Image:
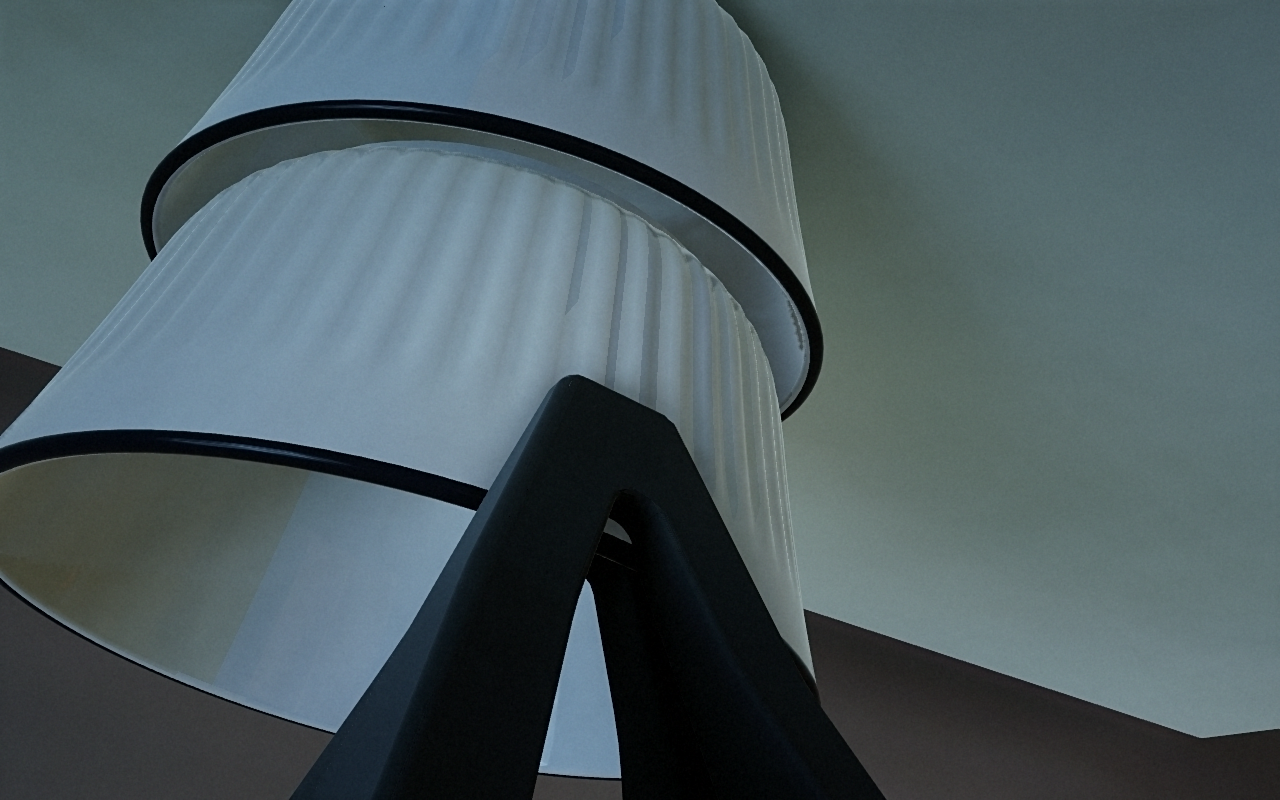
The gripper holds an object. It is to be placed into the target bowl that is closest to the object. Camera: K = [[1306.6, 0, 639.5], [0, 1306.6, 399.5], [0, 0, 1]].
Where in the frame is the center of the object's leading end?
(494, 296)
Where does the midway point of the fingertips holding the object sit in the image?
(607, 418)
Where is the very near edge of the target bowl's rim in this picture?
(527, 144)
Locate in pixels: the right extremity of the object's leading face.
(717, 359)
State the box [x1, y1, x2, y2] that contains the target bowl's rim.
[157, 123, 805, 460]
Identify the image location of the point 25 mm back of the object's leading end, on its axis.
(454, 437)
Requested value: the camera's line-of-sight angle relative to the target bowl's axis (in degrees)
63
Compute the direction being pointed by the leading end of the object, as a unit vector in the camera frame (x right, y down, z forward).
[0.18, -0.85, 0.49]
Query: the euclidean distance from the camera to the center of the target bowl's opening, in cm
22.1 cm
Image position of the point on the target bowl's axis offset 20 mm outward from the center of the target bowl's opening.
(457, 434)
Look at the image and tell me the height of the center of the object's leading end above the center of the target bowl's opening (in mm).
3.4
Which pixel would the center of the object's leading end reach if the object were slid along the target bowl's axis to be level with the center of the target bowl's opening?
(499, 277)
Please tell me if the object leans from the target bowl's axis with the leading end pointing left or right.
Right
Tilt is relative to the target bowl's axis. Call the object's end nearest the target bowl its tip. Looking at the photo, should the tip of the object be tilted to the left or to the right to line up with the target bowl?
To the left.
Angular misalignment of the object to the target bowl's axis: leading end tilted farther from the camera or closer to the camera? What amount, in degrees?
4° farther
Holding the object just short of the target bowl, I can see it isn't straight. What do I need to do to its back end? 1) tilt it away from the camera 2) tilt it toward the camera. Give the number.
1
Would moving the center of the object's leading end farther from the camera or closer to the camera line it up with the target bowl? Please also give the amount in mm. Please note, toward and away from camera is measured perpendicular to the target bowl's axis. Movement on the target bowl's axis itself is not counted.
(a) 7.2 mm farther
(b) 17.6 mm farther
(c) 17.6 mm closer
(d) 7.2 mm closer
b
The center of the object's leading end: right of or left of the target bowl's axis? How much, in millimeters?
0.6 mm right
